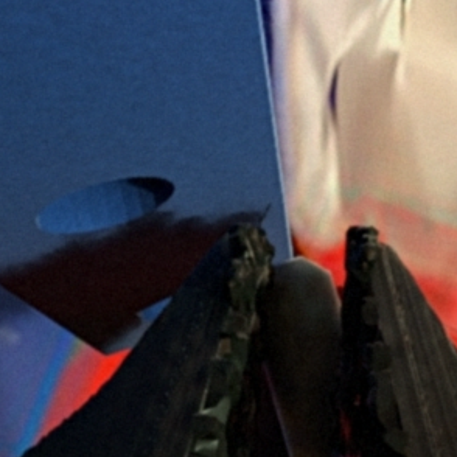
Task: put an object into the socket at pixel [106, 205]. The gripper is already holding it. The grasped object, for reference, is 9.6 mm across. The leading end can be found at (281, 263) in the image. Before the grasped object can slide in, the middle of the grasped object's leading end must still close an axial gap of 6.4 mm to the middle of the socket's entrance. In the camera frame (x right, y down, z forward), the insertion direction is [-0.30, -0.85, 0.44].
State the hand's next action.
Tilt the object's back end 17.4 degrees toward the camera, pivoting on its leading end. Move the object 1.53 cm left and 1.60 cm toward the camera. Then slide it straight in.
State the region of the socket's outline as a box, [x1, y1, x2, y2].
[35, 176, 175, 233]
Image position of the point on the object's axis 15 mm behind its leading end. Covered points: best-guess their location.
(322, 403)
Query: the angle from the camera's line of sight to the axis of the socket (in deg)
71.7 degrees
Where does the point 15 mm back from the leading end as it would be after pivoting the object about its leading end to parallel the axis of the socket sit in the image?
(324, 406)
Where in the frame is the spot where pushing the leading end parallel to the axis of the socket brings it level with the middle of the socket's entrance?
(264, 207)
